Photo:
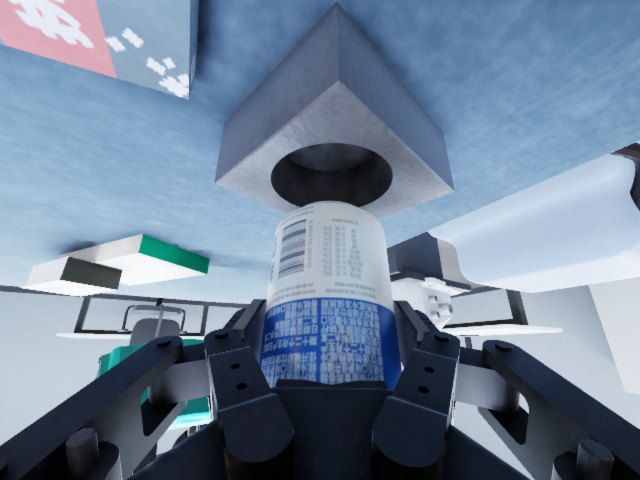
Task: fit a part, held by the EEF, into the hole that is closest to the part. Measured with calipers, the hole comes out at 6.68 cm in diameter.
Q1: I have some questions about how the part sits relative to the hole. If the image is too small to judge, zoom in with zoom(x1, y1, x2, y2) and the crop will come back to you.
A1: zoom(180, 80, 530, 430)
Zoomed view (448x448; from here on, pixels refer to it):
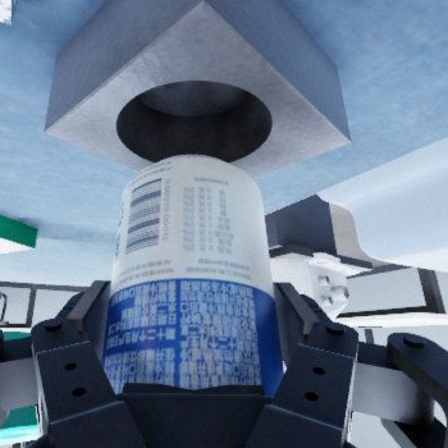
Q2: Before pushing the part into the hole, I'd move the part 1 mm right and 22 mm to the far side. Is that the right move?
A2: Not yet. That move goes the wrong way. Tilt the part's rear end 11 deg to the far side, pivoting on its leading end. Move the part 1 mm right and 22 mm to the near side. Then slide it straight in.
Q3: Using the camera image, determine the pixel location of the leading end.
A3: (191, 186)
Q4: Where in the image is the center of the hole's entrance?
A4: (193, 132)
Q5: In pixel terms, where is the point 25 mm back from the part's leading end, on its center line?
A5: (191, 233)
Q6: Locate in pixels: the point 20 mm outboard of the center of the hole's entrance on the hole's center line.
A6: (194, 174)
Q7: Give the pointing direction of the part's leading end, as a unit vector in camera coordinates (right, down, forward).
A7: [0.02, -0.84, 0.53]
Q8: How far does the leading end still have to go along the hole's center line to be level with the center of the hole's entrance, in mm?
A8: 16 mm
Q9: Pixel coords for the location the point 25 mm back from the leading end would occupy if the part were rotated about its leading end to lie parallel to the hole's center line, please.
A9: (191, 237)
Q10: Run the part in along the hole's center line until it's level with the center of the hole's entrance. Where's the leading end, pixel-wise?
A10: (191, 157)
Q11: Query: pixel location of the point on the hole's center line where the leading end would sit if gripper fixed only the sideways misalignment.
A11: (194, 165)
